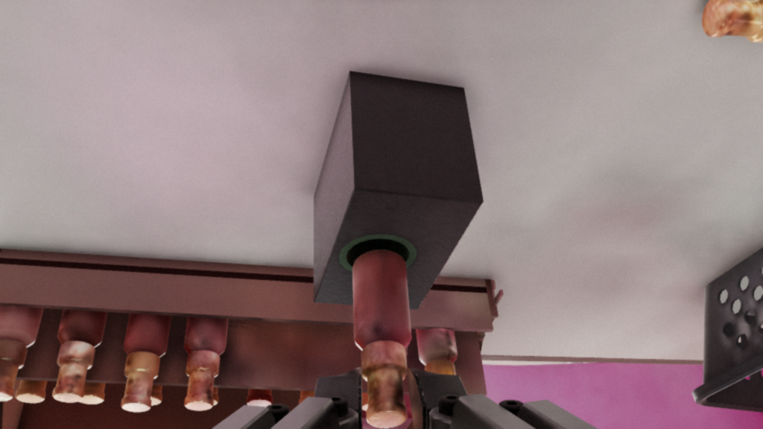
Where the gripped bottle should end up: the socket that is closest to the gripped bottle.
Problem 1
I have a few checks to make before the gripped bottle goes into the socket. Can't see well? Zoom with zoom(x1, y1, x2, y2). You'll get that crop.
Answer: zoom(220, 130, 490, 400)
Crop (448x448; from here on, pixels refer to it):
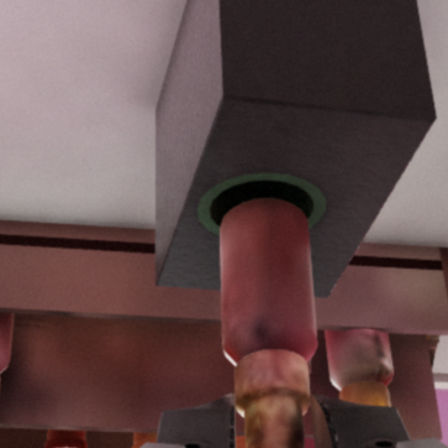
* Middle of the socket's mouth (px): (261, 209)
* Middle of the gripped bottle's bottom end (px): (263, 220)
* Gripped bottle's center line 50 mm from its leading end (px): (276, 441)
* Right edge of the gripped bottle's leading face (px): (307, 217)
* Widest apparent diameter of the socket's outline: 103 px
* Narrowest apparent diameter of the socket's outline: 55 px
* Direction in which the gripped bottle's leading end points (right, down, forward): [-0.05, -0.78, 0.62]
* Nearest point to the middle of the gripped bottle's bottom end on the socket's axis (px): (262, 216)
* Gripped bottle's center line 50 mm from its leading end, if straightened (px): (277, 446)
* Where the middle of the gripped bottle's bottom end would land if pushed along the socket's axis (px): (263, 213)

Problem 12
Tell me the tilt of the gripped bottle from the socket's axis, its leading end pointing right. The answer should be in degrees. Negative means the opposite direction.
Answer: 0

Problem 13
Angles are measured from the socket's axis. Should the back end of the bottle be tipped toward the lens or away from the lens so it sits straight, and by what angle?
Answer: Away from the lens, 3°

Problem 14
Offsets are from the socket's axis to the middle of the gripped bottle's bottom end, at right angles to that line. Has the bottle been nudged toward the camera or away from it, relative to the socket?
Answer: Away from it

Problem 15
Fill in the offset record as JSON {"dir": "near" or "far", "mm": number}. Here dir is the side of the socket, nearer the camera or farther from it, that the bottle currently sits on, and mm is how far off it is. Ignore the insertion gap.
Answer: {"dir": "far", "mm": 1.7}
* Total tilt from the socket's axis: 3 degrees
